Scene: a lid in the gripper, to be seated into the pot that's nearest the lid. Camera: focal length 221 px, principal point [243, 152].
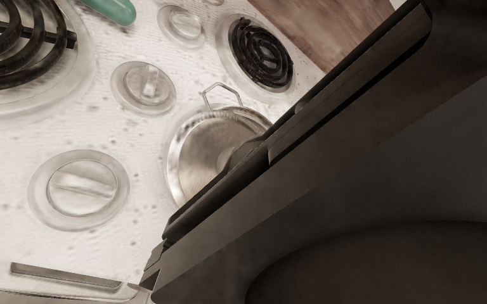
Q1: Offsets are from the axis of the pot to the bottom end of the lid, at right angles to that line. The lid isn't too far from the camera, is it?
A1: No, it isn't.
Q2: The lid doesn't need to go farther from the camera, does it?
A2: Yes, it does.
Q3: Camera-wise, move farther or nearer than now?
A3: Farther
